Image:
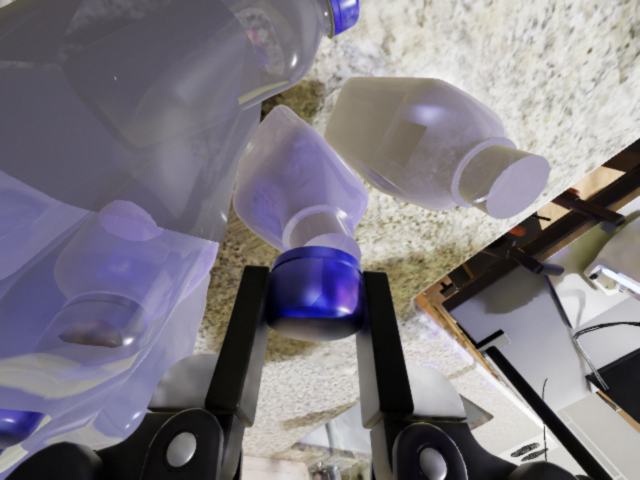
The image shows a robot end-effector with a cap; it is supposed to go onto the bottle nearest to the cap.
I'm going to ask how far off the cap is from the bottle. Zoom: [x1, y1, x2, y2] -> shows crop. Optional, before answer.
[220, 190, 380, 350]
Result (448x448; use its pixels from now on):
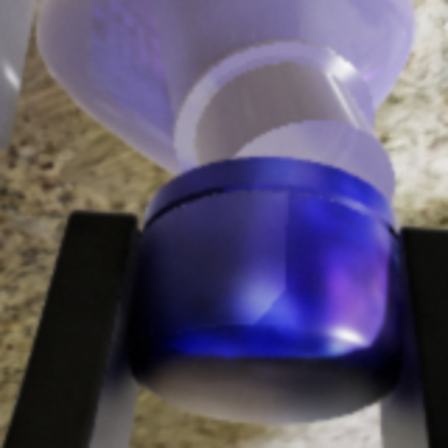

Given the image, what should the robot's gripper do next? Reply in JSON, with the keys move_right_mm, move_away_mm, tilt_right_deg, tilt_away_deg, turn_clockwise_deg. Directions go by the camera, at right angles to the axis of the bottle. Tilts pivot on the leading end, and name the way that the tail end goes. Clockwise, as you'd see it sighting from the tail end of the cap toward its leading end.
{"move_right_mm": 5.3, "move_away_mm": 4.4, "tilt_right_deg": 18, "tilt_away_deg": -15, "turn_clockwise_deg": 0}
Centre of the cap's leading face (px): (271, 231)
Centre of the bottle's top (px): (304, 202)
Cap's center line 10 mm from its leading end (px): (268, 308)
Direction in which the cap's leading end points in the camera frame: [0.03, -0.78, 0.62]
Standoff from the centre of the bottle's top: 0.008 m
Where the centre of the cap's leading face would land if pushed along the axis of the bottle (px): (258, 192)
